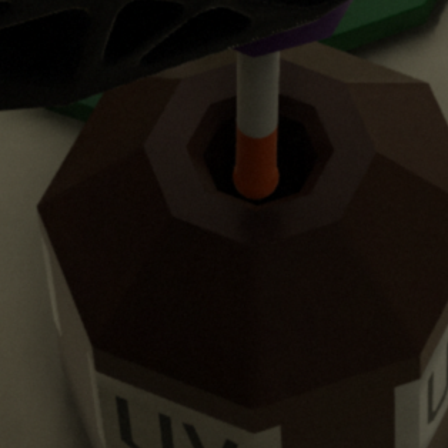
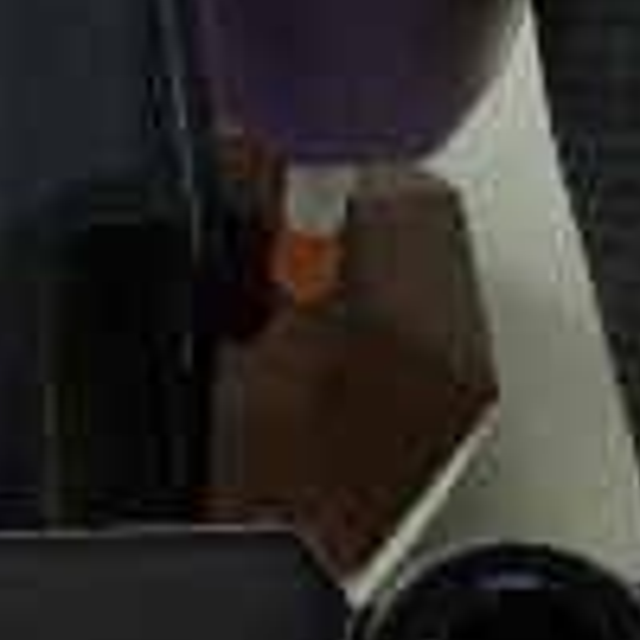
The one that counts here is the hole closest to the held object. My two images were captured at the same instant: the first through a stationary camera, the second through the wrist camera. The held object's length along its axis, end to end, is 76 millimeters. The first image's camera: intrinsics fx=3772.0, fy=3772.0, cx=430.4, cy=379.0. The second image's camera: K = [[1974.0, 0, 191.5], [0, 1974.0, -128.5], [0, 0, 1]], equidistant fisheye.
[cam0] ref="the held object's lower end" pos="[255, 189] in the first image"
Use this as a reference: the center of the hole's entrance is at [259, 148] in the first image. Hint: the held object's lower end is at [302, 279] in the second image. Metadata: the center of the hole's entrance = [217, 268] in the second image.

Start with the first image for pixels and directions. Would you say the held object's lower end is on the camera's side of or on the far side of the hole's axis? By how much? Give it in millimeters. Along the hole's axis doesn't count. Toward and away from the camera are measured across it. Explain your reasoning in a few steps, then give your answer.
The first image: bottom at [255, 189], hole at [259, 148]
The second image: bottom at [302, 279], hole at [217, 268]
Let g be the gap along the axis, d the offset away from the first image's camera, and s the offset to the right in the first image
s ≈ -0.7 mm
In the first image it looks -4.0 mm out along the axis: 0.55 g + 0.83 d = -4.0
In the second image it looks 6.3 mm across the axis (right is positive): -0.99 d + 0.1 s = 6.3
Solving: g = 2.4 mm, d = -6.4 mm
Answer: camera's side, 6.4 mm
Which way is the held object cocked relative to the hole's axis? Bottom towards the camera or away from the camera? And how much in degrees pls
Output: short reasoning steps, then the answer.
If it were straight, the held object would be seen about 33° from end-on
It's seen about 33° from end-on
Its top leans 33 - 33 = 0°
Answer: 0°
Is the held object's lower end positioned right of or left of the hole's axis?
left
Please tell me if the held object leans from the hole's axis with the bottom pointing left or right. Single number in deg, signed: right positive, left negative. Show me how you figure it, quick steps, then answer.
Bottom at [255, 189]
20 mm back along its center line: [258, 73]
If it were straight, that would be at [248, 75]
The difference has a component of 9.7 px right
At about 10.43 px/mm, that's 9.7 / 10.43 = 0.9 mm
Its top leans asin(0.9 / 20) = 3° that way, so its bottom points left
Answer: -3
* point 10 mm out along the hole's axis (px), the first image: [256, 93]
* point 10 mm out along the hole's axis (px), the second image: [221, 217]
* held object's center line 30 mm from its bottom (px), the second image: [335, 79]
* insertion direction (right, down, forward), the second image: [-0.02, 0.54, 0.84]
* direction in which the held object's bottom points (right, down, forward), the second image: [-0.02, 0.58, 0.81]
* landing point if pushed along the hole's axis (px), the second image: [300, 291]
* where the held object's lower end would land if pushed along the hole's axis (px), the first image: [256, 202]
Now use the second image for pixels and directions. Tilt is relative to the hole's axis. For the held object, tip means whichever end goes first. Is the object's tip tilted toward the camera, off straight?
Yes.
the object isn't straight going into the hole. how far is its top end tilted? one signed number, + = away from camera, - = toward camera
+3°
